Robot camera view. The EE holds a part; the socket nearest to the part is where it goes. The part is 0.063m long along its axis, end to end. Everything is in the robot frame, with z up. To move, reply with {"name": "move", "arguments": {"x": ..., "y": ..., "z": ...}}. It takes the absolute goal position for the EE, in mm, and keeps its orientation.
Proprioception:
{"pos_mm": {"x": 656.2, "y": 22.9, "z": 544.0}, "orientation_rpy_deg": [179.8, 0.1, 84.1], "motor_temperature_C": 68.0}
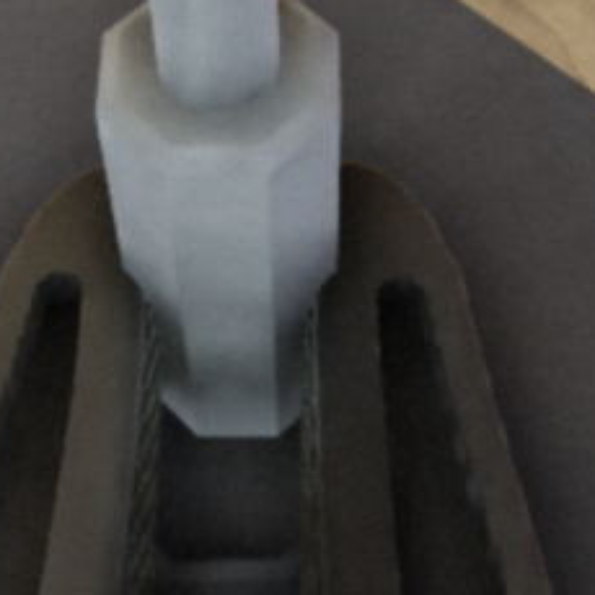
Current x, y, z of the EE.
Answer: {"x": 656.2, "y": 22.9, "z": 544.0}
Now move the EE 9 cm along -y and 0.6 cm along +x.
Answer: {"name": "move", "arguments": {"x": 662.2, "y": -67.1, "z": 544.0}}
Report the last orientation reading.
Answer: [179.8, 0.1, 84.1]
